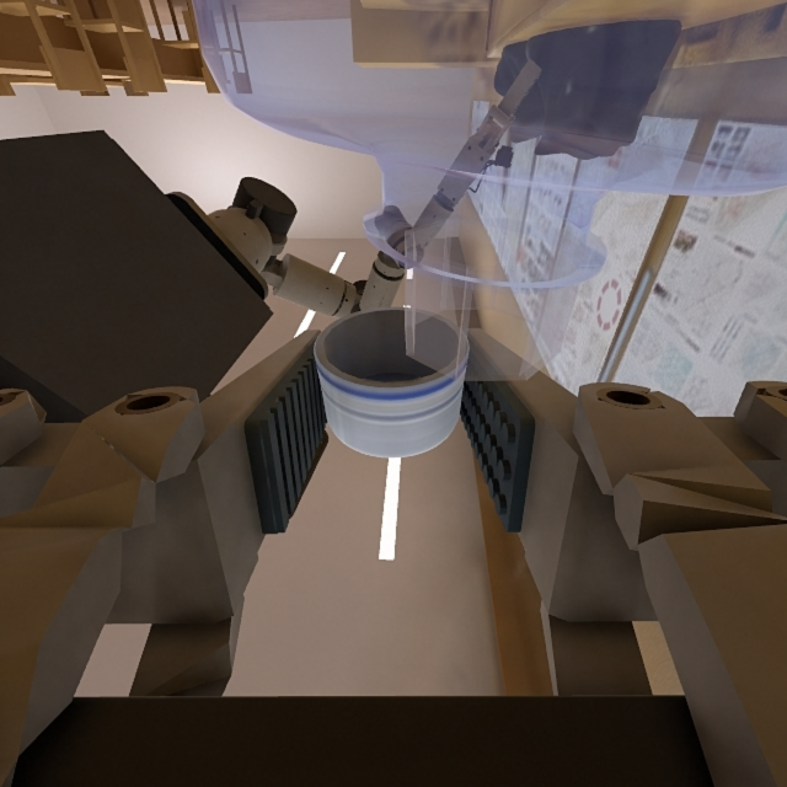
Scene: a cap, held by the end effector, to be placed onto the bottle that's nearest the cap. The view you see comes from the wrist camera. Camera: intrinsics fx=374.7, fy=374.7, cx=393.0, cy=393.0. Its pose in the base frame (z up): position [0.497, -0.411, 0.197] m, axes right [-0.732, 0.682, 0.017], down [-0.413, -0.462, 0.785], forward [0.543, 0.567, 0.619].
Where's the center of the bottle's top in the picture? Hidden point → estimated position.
x=478, y=338

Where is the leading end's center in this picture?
x=391, y=340

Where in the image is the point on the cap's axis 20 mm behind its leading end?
x=392, y=409

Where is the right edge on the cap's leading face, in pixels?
x=469, y=344

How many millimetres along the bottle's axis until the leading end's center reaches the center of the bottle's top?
7 mm

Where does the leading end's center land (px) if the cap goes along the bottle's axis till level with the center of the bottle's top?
x=390, y=311

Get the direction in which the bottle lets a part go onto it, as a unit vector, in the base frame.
[0.00, 0.00, -1.00]

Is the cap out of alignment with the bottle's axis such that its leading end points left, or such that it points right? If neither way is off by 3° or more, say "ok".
ok

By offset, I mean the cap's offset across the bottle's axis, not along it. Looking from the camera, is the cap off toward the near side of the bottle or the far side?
Far side

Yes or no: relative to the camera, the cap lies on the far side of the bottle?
Yes

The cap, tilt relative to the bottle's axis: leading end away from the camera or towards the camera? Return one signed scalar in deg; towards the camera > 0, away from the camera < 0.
+1

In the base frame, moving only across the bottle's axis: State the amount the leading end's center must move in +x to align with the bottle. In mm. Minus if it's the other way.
-20

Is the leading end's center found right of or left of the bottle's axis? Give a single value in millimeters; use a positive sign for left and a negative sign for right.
+17

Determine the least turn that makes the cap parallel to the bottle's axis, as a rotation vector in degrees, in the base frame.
[1, -1, 0]

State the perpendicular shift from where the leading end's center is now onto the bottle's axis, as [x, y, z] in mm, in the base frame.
[-19.6, 2.7, 0.0]
